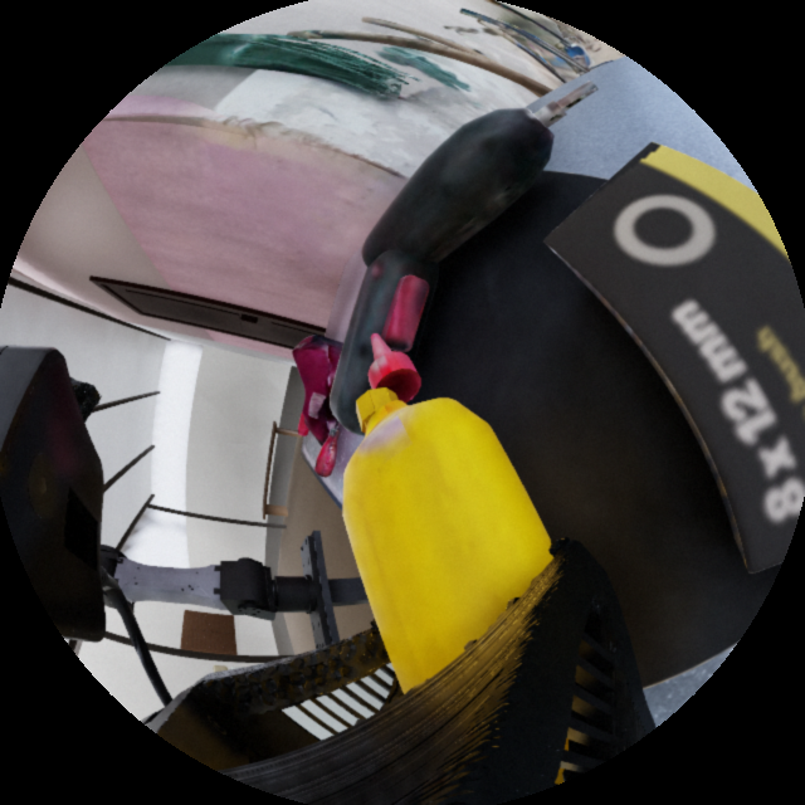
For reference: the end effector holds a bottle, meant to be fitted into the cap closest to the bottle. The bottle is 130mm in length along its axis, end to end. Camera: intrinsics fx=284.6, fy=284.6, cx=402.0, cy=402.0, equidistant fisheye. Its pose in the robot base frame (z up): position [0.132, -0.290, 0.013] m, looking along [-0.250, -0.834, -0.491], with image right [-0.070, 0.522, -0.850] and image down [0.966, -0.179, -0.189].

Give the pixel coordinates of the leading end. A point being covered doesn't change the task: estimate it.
[375, 402]
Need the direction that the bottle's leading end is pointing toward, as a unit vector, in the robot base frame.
[-0.85, -0.52, 0.12]
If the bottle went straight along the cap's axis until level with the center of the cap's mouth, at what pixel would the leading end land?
[370, 388]
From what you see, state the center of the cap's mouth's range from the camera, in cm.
10.9 cm
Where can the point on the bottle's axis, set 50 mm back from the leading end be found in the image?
[426, 541]
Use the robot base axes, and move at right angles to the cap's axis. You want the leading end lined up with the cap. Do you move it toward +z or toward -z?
-z
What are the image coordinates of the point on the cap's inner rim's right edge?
[418, 380]
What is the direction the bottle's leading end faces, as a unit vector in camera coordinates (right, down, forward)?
[-0.32, -0.75, 0.58]
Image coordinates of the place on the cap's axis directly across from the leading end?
[404, 402]
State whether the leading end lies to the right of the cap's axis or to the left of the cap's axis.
Left
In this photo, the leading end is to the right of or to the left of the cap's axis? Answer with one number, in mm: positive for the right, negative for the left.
-9.4
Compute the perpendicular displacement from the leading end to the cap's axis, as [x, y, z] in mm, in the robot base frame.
[-1.9, 1.2, -10.8]
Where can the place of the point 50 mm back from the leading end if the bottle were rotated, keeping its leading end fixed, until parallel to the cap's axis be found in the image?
[426, 538]
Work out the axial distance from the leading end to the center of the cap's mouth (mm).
7.4 mm
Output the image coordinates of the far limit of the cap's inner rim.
[402, 402]
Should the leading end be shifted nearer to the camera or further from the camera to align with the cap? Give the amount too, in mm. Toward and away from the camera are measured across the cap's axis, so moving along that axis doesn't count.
Further, 5.8 mm
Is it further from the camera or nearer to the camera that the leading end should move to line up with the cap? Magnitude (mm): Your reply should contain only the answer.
Further, 5.8 mm
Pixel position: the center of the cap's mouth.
[398, 388]
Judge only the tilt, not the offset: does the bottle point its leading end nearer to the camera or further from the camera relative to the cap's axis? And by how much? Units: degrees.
Nearer, 4°
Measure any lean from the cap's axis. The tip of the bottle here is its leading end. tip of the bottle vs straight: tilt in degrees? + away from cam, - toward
-4°
